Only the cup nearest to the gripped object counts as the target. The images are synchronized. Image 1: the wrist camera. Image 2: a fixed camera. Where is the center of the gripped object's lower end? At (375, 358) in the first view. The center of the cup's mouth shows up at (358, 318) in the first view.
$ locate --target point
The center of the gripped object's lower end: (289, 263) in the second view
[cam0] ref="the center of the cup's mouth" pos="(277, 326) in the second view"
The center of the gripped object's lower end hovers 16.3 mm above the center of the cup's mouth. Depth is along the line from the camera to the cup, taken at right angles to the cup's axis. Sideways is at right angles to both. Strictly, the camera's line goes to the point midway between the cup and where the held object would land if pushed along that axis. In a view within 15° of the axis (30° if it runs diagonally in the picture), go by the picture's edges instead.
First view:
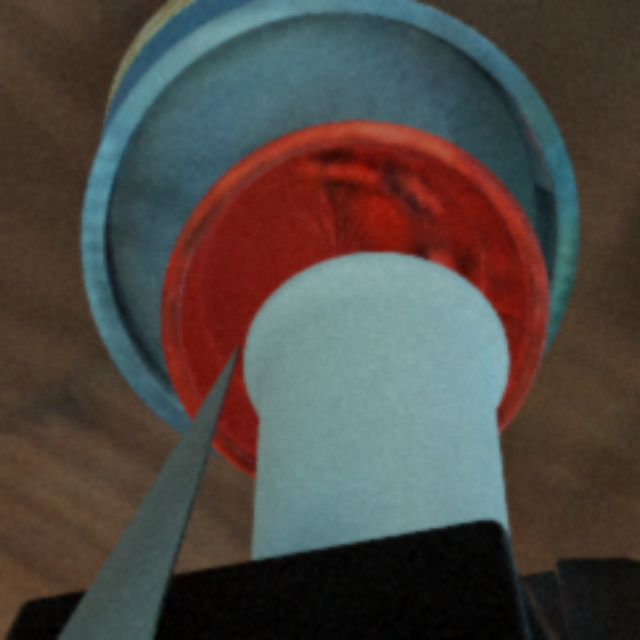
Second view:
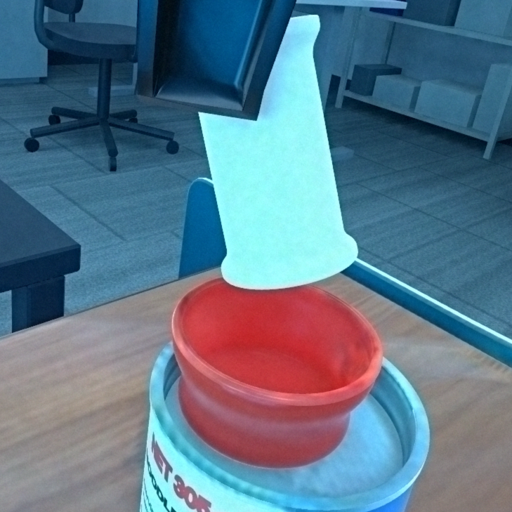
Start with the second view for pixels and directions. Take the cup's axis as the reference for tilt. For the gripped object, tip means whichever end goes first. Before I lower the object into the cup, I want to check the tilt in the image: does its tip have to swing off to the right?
No

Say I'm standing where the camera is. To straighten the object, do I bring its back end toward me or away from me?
Toward

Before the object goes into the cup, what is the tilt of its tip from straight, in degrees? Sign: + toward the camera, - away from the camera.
+7.4°
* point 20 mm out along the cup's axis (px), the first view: (381, 368)
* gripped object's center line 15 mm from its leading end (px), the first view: (378, 449)
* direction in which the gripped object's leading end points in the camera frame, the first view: [-0.02, -0.53, 0.85]
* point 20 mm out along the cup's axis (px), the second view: (292, 248)
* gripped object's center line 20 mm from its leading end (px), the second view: (272, 173)
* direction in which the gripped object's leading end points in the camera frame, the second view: [0.21, 0.96, 0.21]
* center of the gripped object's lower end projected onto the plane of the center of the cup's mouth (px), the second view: (277, 326)
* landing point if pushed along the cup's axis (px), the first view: (358, 318)

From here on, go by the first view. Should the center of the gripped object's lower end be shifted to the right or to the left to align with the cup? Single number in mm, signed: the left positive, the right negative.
0
